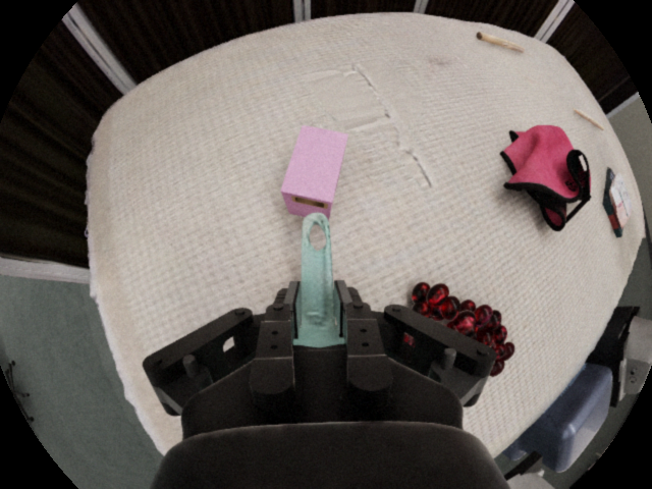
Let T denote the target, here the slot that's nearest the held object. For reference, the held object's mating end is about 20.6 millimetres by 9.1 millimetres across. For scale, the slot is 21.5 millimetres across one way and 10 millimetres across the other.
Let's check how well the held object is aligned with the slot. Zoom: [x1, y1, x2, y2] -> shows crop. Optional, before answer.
[220, 160, 380, 320]
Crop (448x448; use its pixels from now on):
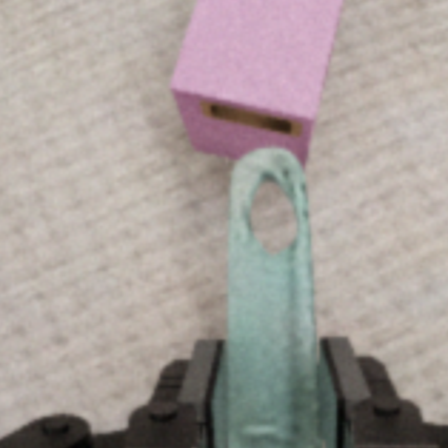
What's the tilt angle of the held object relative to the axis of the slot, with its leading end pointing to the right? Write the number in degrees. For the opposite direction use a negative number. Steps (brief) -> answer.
Leading end at (268, 150)
50 mm back along its center line: (273, 353)
If it were straight, that would be at (221, 347)
The difference has a component of 52.6 px to the right
At about 4.17 px/mm, that's 52.6 / 4.17 = 12.6 mm
Its tail end leans asin(12.6 / 50) = 15° that way, so its leading end points to the left
=> -15
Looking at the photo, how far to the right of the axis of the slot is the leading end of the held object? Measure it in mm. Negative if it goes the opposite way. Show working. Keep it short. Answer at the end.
Leading end at (268, 150), slot at (251, 119)
Gap along the axis ≈ 8.3 mm
Pushed straight in, it lands at (276, 120)
Its miss has a component of 24.7 px to the right
Scale that way ≈ 3.9 px/mm
Offset = 24.7 / 3.9 = 6.3 mm
=> 6.3
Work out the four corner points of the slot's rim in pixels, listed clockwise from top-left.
(209, 103), (292, 121), (290, 134), (212, 116)
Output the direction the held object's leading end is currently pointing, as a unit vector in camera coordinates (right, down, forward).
[-0.03, -0.99, 0.15]
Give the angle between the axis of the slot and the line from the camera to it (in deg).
71 degrees
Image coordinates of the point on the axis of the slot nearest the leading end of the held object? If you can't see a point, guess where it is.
(243, 149)
